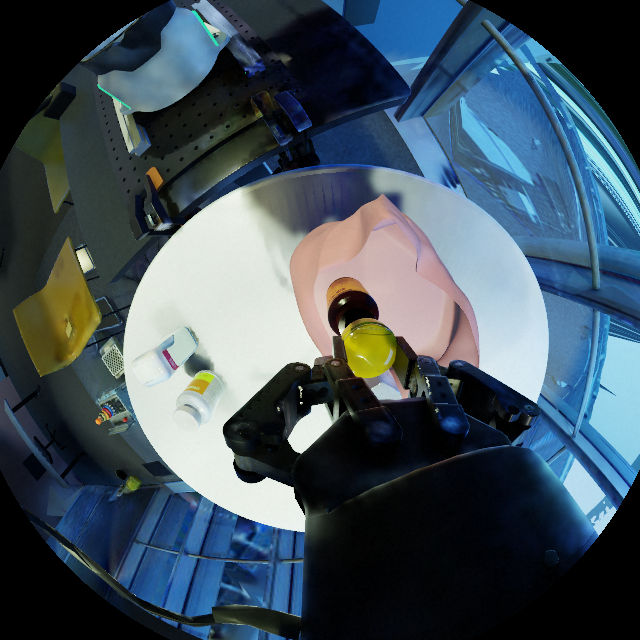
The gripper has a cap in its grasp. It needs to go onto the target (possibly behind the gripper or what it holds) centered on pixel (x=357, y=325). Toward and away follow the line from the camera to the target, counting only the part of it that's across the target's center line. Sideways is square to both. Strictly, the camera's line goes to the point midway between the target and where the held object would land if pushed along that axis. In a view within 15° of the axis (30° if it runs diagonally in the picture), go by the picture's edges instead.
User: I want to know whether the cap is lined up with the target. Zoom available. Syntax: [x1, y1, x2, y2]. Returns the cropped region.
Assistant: [330, 290, 430, 390]
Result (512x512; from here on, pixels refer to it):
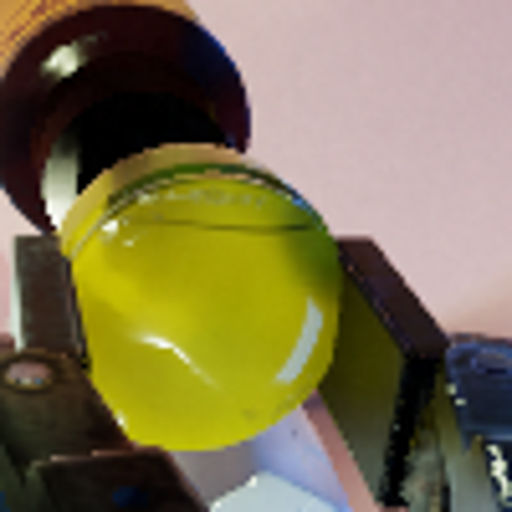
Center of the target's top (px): [140, 183]
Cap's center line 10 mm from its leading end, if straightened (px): [196, 314]
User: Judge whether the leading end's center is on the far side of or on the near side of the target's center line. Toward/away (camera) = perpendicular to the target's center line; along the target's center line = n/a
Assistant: Far side
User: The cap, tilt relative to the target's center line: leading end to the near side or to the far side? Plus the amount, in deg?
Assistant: 3° to the far side
